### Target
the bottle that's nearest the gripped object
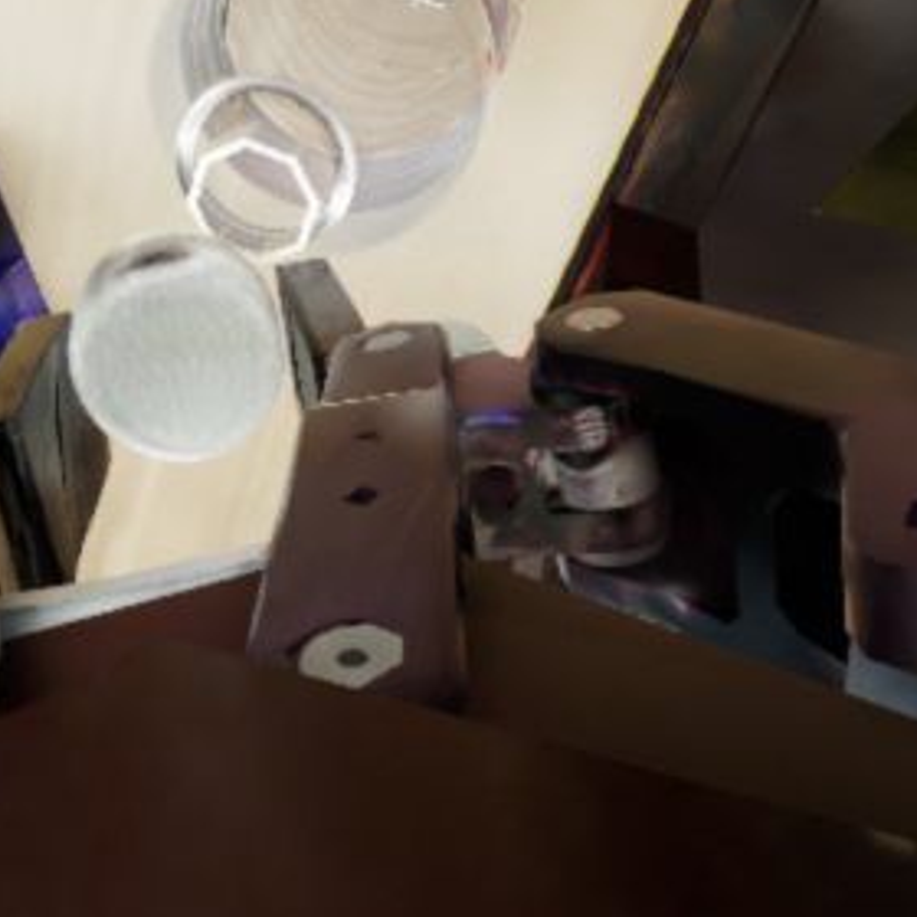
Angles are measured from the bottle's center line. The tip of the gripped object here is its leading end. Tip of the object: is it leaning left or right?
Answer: Left.
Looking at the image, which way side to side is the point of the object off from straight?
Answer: Left
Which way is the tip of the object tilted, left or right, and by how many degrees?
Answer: Left, 16 degrees
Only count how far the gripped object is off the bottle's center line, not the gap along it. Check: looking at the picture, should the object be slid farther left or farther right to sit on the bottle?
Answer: Farther left
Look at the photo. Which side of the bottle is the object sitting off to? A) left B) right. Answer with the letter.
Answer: B
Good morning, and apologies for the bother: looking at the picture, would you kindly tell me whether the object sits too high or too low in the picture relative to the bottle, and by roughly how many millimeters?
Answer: Too high, by 1.6 mm
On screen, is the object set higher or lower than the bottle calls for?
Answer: higher
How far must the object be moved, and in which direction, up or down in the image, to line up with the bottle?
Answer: 1.6 mm down
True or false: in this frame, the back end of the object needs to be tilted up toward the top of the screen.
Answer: False
